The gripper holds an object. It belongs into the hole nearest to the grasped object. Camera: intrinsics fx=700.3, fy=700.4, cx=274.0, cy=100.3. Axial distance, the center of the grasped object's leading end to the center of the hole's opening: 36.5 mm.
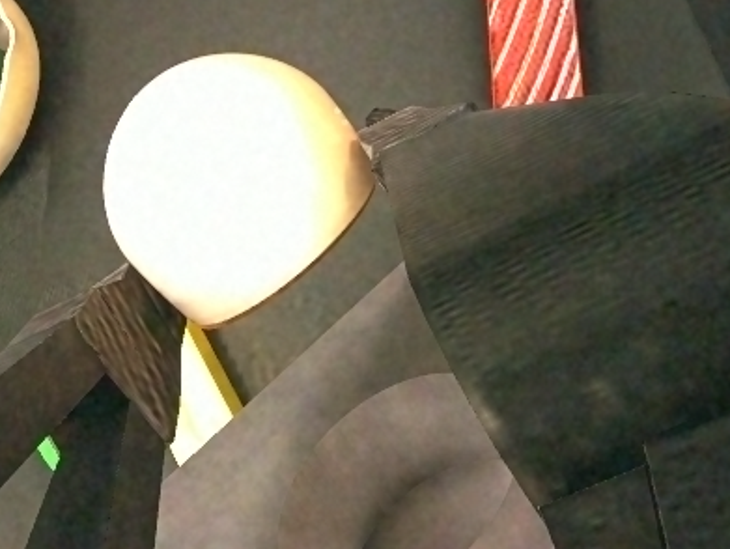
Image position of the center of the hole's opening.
(391, 473)

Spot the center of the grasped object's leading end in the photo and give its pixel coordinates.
(286, 242)

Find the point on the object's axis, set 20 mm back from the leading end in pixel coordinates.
(203, 142)

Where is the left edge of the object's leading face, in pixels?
(193, 323)

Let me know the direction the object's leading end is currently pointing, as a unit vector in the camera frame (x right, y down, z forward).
[0.63, 0.77, 0.11]

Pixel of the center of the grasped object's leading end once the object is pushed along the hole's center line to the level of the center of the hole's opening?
(411, 424)

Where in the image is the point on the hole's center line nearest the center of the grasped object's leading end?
(257, 279)

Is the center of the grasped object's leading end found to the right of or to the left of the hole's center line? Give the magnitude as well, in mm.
6.7 mm right

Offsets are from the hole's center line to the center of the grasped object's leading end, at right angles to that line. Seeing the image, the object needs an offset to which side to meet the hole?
The left

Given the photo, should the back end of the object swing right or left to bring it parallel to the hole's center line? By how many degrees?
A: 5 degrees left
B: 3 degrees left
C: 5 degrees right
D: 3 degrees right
C

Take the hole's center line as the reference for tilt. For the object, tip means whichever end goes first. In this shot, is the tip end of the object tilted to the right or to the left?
It's tilted to the right.

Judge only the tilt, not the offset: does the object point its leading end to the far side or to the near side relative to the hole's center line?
Near side

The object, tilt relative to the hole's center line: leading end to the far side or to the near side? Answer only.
Near side

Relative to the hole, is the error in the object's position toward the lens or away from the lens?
Away from the lens
